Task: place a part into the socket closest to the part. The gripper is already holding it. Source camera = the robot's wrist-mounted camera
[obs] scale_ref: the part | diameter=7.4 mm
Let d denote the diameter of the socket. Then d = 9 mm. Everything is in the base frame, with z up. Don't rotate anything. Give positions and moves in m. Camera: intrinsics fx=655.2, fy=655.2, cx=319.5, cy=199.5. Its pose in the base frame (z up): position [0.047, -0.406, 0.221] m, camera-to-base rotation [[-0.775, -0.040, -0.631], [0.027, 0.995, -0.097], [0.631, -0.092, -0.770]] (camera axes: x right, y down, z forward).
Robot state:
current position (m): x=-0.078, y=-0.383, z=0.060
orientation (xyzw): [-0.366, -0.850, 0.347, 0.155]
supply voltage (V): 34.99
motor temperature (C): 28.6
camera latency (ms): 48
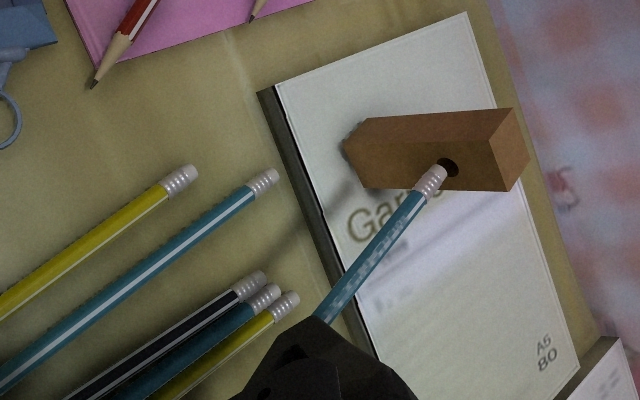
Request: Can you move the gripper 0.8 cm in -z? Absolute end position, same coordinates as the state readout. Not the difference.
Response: x=-0.078, y=-0.383, z=0.052
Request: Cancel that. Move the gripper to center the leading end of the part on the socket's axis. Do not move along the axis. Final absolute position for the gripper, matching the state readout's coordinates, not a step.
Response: x=-0.079, y=-0.381, z=0.060
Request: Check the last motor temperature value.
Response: 28.6 C
